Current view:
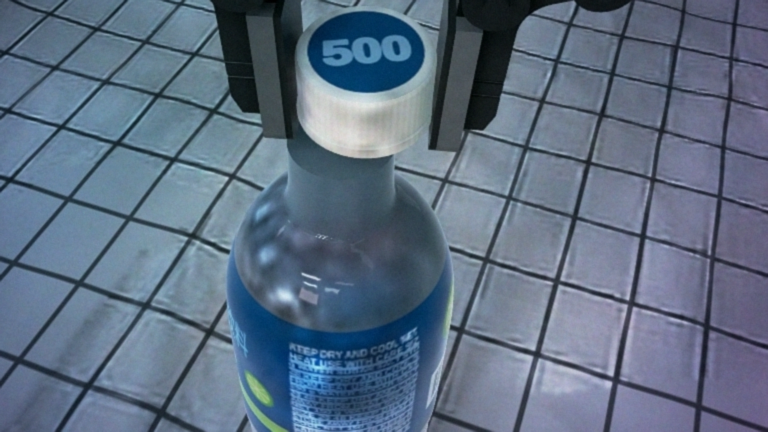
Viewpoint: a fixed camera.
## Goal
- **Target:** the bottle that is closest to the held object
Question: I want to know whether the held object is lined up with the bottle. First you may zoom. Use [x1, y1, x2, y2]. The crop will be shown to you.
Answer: [260, 0, 500, 240]
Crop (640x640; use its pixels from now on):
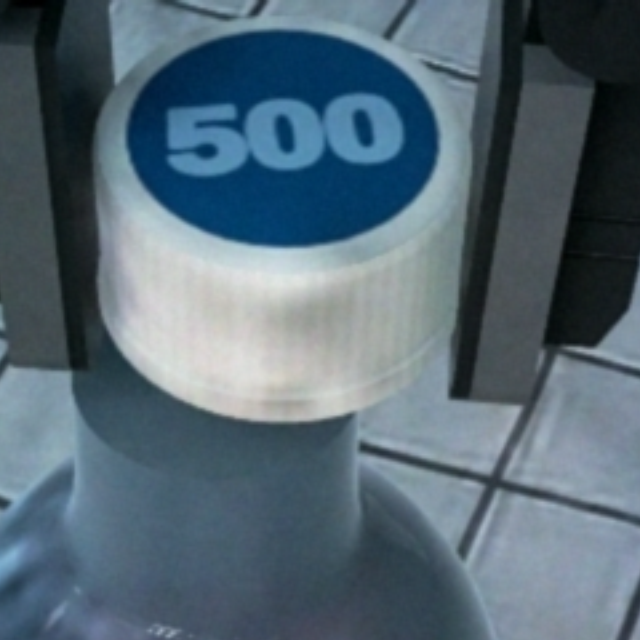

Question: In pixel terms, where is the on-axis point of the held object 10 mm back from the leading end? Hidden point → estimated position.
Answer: (282,198)

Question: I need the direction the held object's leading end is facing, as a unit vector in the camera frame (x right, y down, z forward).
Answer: [-0.03, 0.57, 0.82]

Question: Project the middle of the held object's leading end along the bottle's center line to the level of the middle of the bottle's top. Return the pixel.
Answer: (278,338)

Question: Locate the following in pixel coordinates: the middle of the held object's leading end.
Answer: (280,283)

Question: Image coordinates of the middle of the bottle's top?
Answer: (217,376)

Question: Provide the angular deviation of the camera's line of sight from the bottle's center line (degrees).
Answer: 47

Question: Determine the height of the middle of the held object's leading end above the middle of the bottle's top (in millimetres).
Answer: 6.3

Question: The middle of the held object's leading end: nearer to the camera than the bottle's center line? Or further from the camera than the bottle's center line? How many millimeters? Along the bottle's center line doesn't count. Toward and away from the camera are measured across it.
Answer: 5.1 mm further

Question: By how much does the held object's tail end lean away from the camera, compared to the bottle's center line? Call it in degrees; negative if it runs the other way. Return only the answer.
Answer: -7

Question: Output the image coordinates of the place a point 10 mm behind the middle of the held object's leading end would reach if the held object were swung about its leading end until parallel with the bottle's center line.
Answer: (283,189)

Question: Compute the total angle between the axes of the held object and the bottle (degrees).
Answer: 7
